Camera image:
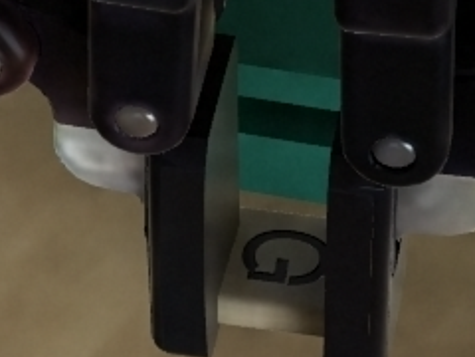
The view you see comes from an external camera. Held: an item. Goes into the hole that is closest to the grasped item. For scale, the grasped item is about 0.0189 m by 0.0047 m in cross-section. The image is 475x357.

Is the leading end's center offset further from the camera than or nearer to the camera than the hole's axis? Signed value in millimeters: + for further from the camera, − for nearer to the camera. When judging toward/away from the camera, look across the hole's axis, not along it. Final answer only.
-7
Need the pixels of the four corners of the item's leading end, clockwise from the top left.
(226, 201), (369, 219), (367, 246), (225, 228)
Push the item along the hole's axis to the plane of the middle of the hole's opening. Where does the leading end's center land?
(324, 93)
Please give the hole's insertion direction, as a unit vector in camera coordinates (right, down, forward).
[0.27, -0.66, 0.70]
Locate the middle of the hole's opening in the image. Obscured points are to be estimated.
(300, 124)
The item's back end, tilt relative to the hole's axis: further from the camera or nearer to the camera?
Nearer
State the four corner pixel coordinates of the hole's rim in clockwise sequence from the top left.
(227, 93), (378, 117), (373, 154), (224, 130)
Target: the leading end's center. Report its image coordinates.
(296, 223)
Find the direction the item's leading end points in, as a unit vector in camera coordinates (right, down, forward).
[0.27, -0.61, 0.74]
